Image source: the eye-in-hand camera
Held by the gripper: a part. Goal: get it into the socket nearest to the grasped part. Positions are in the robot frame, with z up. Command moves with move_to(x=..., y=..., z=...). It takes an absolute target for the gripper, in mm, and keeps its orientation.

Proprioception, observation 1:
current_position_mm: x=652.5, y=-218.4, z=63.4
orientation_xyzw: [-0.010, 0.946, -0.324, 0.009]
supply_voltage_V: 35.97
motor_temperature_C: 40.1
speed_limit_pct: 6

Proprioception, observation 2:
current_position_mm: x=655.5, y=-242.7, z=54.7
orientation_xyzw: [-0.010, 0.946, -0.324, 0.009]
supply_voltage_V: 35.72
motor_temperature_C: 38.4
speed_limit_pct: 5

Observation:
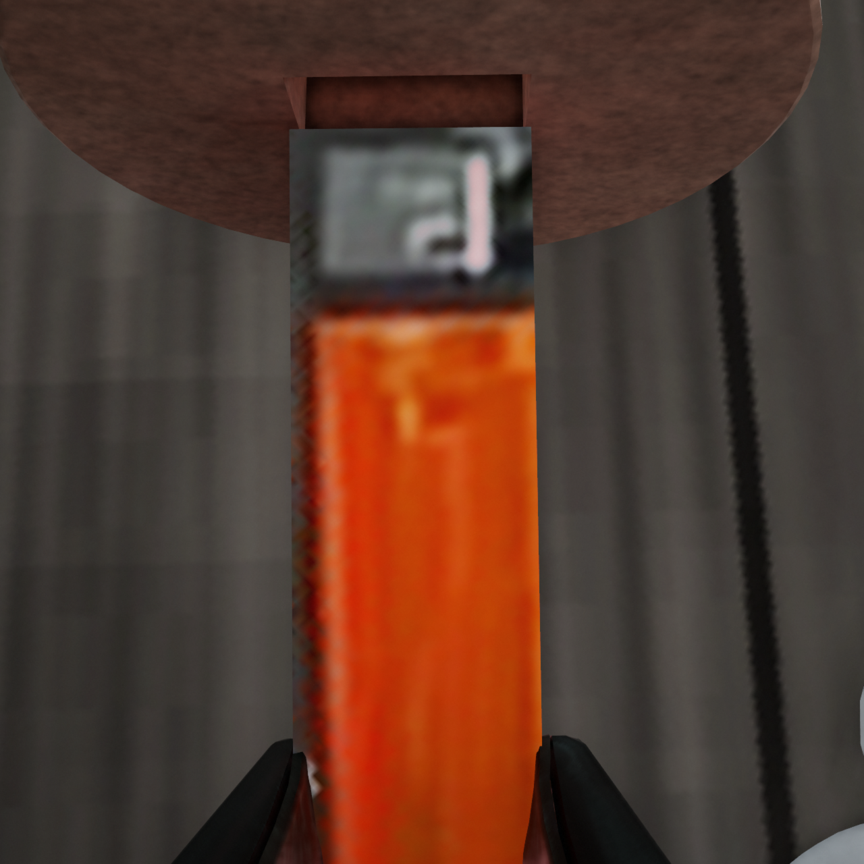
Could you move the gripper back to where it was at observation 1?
move_to(x=652.5, y=-218.4, z=63.4)
